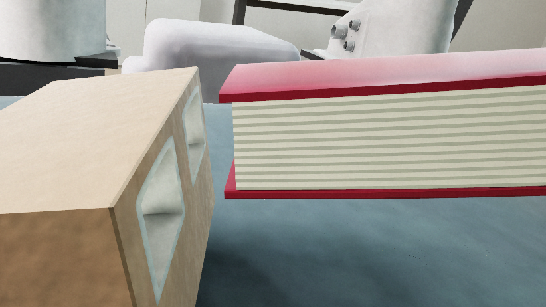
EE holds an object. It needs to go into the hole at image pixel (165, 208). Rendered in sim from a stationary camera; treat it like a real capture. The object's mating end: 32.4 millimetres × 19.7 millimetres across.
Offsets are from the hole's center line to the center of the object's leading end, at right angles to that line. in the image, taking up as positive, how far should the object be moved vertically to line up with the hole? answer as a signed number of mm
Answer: -17.7 mm

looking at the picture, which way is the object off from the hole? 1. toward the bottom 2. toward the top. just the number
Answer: 2

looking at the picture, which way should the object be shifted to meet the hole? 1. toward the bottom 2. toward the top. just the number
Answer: 1

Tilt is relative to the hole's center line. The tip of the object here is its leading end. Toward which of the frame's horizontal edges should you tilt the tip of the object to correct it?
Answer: Toward the bottom edge

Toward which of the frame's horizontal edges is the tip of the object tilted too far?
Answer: Toward the top edge

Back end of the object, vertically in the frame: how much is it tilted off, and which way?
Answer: 3°, down

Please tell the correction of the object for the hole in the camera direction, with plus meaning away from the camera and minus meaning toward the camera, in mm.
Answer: +16.2 mm

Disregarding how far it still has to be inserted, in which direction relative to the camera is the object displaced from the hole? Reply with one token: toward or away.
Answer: toward
